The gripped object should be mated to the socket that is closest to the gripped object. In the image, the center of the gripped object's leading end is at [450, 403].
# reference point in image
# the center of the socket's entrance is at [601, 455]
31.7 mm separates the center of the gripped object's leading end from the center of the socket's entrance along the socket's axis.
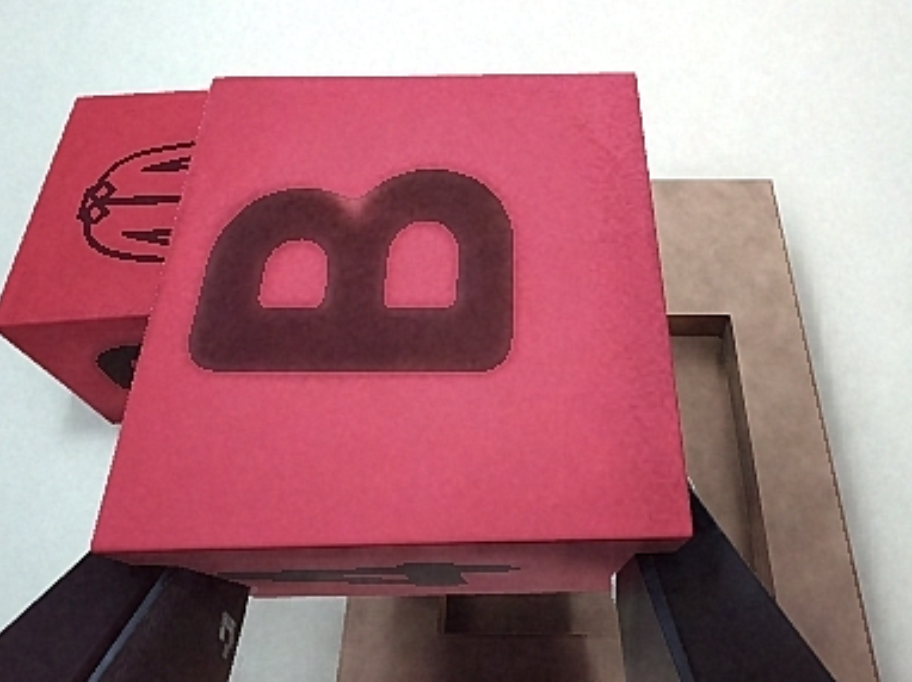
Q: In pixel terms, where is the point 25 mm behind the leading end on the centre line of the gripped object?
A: [435, 348]
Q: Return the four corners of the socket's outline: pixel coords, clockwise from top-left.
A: [458, 314], [731, 314], [781, 635], [436, 634]
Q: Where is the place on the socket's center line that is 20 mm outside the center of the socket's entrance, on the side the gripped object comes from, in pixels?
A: [607, 420]
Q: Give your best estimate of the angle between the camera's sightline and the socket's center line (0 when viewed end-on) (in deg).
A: 16
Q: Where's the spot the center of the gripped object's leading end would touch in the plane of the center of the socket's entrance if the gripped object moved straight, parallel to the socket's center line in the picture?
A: [466, 463]
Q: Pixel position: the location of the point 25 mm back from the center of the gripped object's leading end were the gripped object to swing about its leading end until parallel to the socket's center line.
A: [433, 336]
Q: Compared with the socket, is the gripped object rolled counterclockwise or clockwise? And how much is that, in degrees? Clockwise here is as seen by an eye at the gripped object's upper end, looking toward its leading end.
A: 1° counterclockwise
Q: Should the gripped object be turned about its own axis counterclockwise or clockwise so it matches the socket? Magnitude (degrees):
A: 1° clockwise
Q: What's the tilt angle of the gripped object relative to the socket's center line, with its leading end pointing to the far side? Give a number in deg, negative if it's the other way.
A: 4
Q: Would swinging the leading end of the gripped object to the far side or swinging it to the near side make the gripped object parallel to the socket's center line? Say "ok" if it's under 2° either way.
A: near side
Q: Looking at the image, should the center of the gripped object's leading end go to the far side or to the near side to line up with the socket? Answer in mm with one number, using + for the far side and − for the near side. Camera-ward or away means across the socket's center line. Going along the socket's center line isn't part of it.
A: 0.4
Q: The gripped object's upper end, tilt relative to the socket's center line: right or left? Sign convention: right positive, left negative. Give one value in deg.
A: 1
